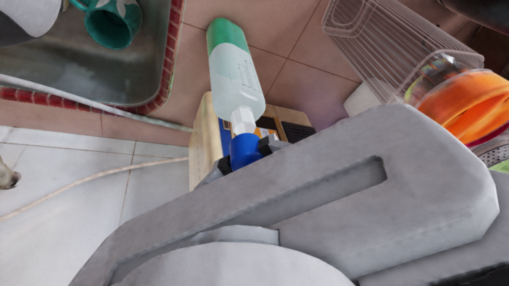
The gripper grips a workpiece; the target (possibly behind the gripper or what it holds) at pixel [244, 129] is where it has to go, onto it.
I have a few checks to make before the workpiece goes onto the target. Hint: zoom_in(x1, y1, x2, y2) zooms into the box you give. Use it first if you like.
zoom_in(190, 70, 310, 190)
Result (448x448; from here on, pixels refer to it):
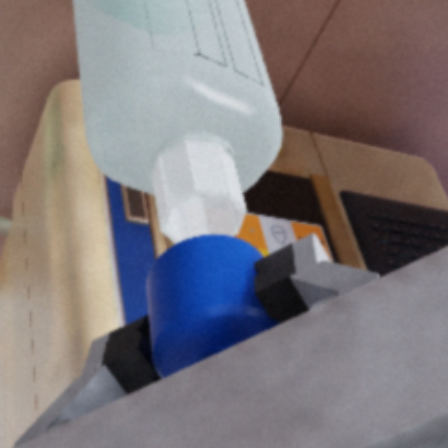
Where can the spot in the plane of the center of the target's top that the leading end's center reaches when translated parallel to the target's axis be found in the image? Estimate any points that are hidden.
[190, 189]
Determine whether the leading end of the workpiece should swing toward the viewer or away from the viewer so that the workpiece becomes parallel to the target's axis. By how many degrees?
10° toward
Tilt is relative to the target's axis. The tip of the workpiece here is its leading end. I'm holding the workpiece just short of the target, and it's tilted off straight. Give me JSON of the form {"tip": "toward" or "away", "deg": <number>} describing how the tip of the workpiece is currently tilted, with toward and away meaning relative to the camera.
{"tip": "away", "deg": 10}
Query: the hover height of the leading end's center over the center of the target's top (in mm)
30.2
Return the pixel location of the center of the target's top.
[203, 220]
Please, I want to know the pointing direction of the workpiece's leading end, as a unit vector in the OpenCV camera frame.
[-0.14, -0.66, 0.74]
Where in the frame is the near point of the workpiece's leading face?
[198, 233]
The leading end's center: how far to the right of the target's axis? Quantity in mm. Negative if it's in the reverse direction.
-1.7
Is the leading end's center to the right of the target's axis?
no
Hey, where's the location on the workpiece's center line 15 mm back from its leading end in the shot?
[216, 326]
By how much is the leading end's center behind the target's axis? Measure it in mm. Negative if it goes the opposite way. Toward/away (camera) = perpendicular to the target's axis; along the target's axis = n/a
-12.9
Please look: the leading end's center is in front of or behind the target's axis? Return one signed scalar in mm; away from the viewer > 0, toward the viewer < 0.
-12.9
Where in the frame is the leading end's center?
[208, 280]
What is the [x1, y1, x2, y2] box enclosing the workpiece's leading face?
[146, 232, 269, 324]
